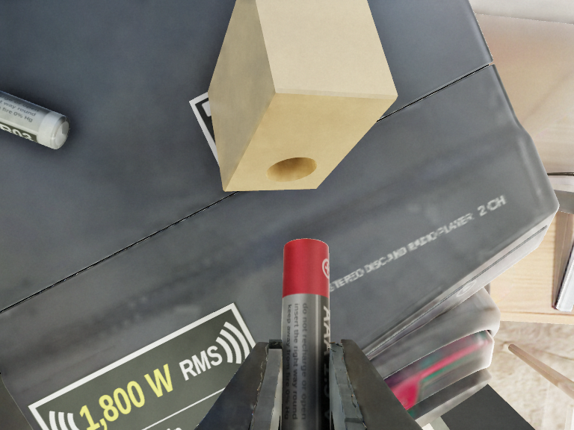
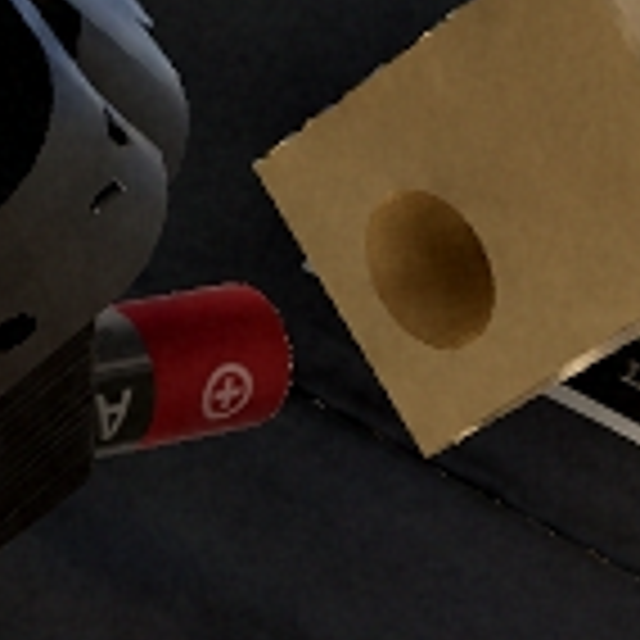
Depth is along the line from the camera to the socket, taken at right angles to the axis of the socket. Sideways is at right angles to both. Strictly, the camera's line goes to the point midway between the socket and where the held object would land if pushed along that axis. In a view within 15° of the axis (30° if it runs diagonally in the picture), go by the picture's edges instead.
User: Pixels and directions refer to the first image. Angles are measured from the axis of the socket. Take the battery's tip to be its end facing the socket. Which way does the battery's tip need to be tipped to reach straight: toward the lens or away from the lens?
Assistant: Toward the lens, by 6°.
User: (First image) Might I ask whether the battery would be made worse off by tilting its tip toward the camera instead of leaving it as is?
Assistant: No
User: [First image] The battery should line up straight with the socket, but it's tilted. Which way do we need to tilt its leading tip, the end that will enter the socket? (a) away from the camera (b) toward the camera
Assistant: b
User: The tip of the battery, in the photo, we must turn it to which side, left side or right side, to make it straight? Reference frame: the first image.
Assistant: left
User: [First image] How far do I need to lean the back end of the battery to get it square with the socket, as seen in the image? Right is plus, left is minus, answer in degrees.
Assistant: 12°
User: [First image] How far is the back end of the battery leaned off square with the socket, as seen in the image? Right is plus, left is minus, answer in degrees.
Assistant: -12°
